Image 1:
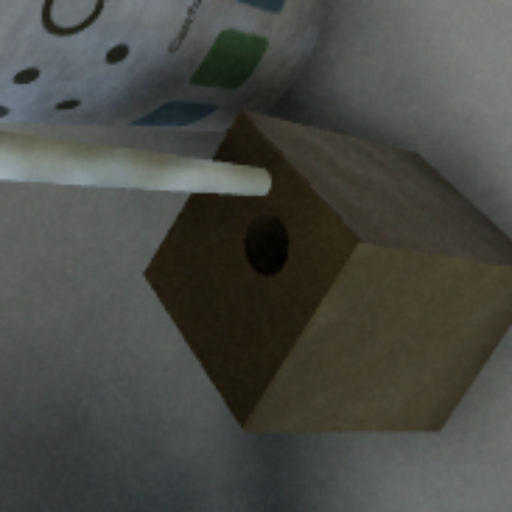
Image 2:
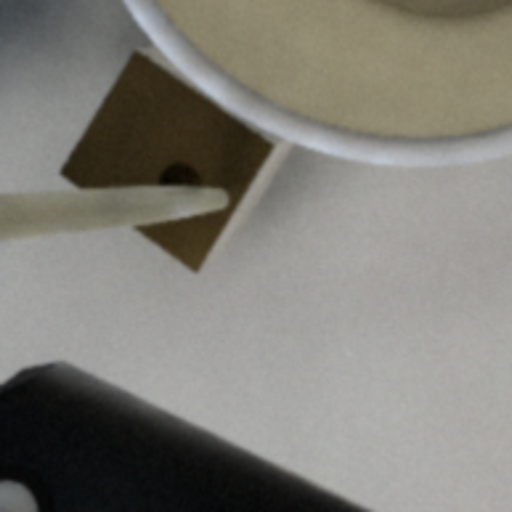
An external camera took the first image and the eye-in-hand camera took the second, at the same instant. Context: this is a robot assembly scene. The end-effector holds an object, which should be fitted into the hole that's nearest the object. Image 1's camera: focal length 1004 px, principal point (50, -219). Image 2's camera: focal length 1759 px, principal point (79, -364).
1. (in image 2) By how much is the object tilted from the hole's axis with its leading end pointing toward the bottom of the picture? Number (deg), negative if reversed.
5
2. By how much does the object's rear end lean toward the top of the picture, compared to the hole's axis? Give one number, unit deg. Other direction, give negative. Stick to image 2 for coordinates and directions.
5
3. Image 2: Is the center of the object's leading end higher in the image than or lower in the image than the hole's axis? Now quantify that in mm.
lower, 1.6 mm
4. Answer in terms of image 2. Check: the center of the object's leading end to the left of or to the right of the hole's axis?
right
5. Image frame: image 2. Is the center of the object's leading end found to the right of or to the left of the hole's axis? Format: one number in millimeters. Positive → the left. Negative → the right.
-7.4
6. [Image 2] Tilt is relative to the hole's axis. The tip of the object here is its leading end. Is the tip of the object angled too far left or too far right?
Too far right
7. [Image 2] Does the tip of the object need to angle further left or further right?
Further left
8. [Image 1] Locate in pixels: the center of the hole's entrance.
(266, 244)
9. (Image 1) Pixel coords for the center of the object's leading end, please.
(264, 182)
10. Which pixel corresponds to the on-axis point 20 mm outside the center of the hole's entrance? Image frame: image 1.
(153, 228)
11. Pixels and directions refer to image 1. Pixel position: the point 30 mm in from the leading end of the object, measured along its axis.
(70, 162)
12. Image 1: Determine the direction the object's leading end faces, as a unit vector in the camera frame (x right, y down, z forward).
[0.84, 0.27, 0.47]
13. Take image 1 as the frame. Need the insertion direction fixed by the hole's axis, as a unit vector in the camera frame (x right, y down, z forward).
[0.78, 0.34, 0.53]
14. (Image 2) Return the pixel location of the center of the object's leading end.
(220, 198)
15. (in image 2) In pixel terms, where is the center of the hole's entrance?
(180, 185)
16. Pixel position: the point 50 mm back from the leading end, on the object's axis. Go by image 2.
(141, 205)
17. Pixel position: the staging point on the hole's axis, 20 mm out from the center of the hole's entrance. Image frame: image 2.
(156, 198)
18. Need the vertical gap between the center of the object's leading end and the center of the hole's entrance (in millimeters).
3.3 mm
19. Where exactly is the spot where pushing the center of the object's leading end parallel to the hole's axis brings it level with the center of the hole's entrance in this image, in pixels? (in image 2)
(223, 196)
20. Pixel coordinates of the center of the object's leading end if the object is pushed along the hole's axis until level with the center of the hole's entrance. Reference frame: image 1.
(280, 185)
